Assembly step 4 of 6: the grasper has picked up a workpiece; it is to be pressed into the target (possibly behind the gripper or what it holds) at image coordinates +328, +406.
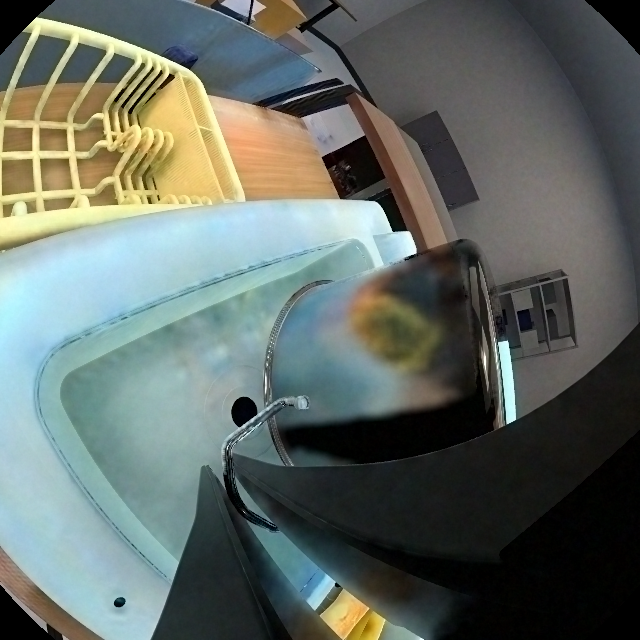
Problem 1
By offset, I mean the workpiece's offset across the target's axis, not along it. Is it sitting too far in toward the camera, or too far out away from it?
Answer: Too far out away from it

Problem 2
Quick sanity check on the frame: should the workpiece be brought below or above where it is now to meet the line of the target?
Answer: Below
